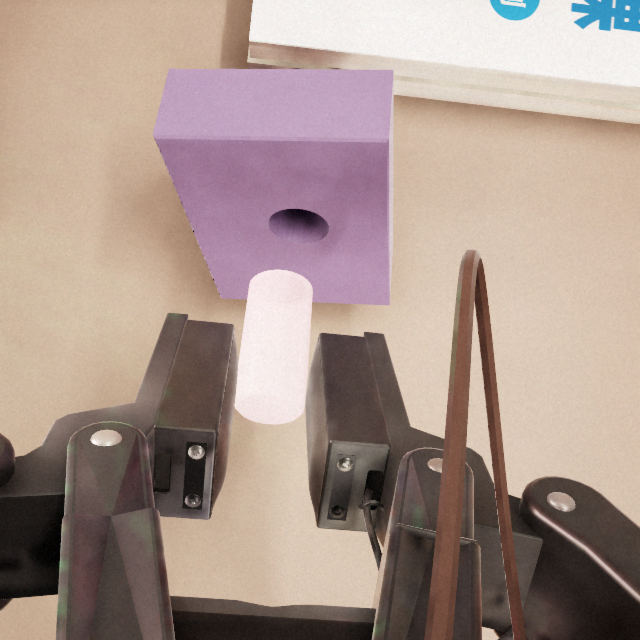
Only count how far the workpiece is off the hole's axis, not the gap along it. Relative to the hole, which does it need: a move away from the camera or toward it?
away

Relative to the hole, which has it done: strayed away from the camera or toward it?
toward

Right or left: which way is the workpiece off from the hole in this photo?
It's off to the left.

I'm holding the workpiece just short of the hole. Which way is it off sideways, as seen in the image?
Left.

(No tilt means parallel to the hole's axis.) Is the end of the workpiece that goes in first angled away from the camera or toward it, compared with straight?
away

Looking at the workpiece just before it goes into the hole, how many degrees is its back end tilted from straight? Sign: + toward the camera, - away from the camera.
+7°

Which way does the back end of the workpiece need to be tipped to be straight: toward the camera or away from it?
The back end needs to be tipped away from the camera.

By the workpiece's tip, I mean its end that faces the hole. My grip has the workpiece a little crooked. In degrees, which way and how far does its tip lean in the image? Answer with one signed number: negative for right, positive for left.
2°
